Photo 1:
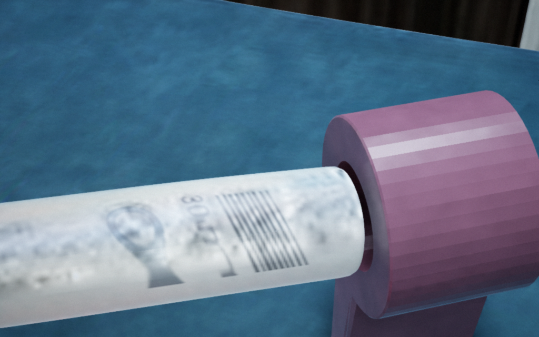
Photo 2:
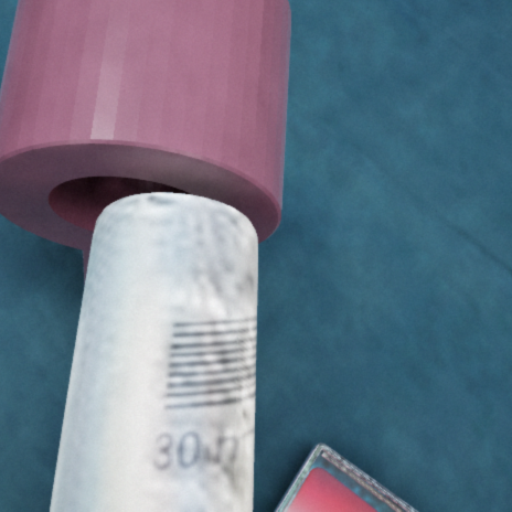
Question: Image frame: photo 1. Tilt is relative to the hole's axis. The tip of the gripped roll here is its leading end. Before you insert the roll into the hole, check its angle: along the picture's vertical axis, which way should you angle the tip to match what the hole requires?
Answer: Up
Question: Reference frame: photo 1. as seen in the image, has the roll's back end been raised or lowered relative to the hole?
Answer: it's been raised.
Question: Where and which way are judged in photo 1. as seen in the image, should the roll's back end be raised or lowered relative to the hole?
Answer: it should be lowered.
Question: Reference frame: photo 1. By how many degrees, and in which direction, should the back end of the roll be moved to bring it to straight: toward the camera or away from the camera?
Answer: 4.2°, away from the camera
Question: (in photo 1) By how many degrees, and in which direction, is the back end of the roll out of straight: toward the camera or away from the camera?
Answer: 4.2°, toward the camera
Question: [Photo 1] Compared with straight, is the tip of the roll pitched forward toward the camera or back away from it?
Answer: The tip is pitched back away from the camera.
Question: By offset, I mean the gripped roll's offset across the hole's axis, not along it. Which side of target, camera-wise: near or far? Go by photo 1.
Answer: Near.
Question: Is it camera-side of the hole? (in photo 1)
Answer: Yes.
